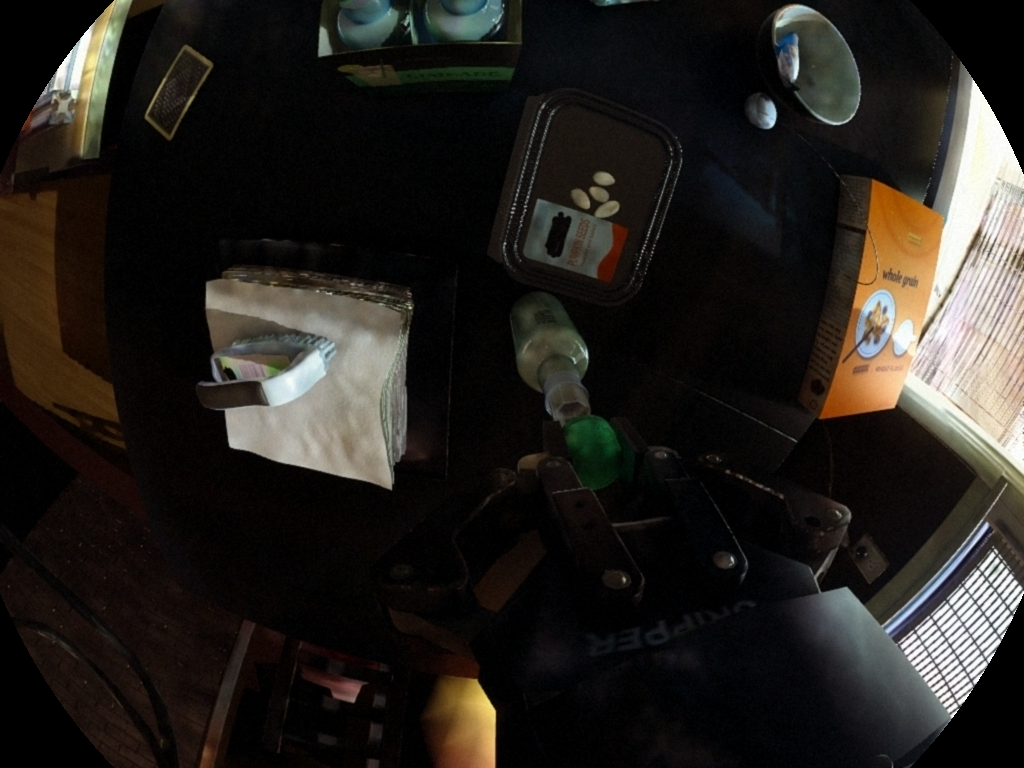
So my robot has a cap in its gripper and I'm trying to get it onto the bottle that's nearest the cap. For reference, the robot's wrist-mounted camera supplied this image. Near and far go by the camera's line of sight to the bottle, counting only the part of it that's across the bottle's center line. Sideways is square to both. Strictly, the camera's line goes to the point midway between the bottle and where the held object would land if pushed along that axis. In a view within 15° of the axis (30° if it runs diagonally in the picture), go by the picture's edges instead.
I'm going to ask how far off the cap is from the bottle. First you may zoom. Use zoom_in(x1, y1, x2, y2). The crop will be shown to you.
zoom_in(500, 320, 670, 490)
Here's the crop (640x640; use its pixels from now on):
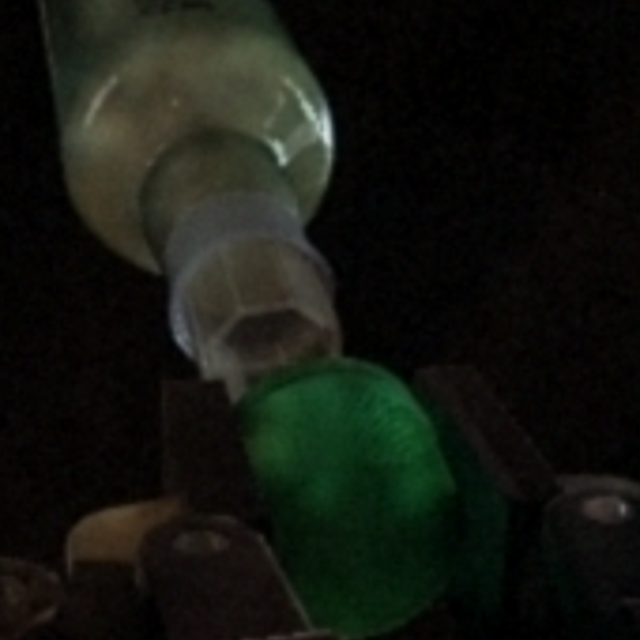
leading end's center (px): [320, 447]
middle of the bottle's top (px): [272, 363]
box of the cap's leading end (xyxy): [215, 355, 422, 531]
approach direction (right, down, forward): [-0.06, -0.48, 0.87]
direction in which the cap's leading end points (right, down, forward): [-0.02, -0.44, 0.90]

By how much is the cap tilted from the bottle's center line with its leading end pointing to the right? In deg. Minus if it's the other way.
1

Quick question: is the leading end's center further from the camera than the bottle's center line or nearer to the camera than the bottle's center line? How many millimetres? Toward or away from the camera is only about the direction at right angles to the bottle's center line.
nearer, 5.9 mm

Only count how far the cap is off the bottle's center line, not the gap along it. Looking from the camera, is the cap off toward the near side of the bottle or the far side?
Near side

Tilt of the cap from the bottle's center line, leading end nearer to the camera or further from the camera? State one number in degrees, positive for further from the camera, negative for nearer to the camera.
3
